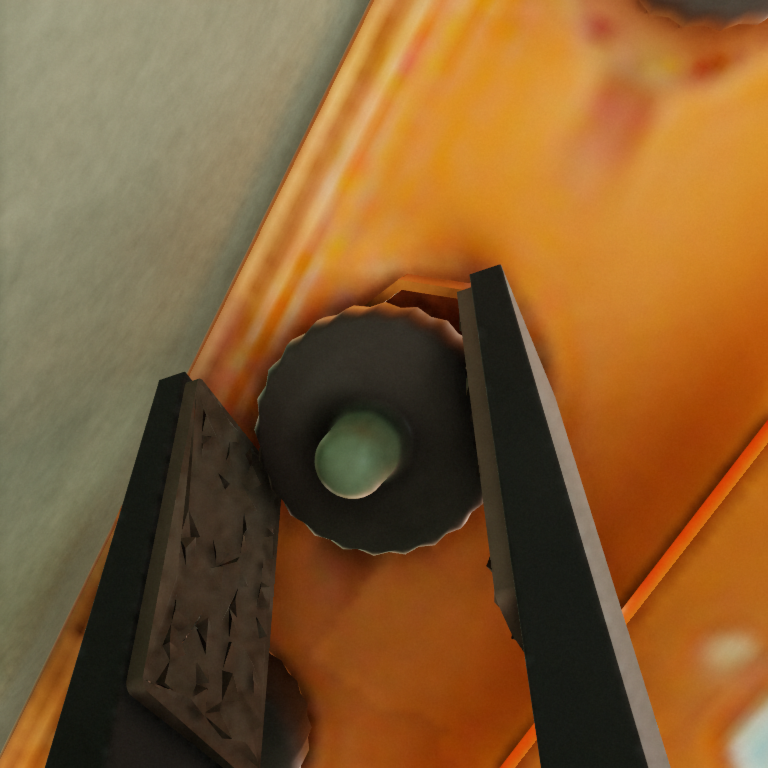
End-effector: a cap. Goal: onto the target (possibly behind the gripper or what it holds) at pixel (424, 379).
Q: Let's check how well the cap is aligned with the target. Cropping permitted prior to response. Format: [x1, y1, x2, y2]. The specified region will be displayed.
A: [140, 230, 610, 700]
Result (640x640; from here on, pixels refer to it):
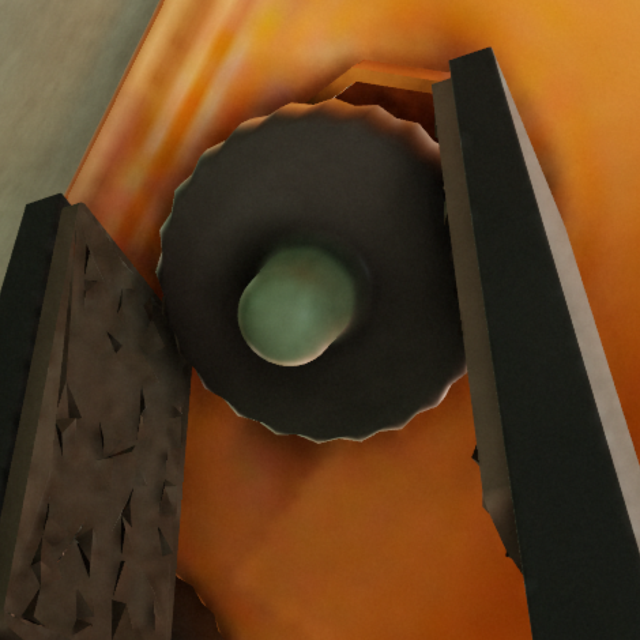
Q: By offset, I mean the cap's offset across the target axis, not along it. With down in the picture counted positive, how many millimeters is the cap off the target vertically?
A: 6.1 mm
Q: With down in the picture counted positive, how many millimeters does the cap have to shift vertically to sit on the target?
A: -6.1 mm
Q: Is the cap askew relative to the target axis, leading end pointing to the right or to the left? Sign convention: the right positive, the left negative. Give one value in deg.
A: -1
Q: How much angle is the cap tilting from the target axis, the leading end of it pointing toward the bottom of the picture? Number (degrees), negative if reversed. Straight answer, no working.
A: 3
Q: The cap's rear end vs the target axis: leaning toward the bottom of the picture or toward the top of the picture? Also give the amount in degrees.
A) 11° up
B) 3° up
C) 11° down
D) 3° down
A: B
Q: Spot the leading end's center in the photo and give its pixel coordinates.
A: [335, 262]
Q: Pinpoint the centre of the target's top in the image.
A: [388, 203]
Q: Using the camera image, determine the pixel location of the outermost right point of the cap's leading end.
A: [501, 272]
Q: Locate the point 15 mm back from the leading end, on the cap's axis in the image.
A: [303, 298]
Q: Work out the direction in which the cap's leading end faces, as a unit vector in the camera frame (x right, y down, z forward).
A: [0.21, -0.19, 0.96]
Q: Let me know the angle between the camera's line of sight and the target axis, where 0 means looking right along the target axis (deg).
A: 18
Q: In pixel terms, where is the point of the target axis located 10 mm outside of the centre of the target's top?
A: [369, 227]
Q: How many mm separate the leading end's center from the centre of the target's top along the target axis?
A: 3.1 mm
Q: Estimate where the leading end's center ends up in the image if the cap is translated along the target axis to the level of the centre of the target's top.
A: [341, 254]
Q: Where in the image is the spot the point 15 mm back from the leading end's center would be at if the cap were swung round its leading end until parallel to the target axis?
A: [300, 306]
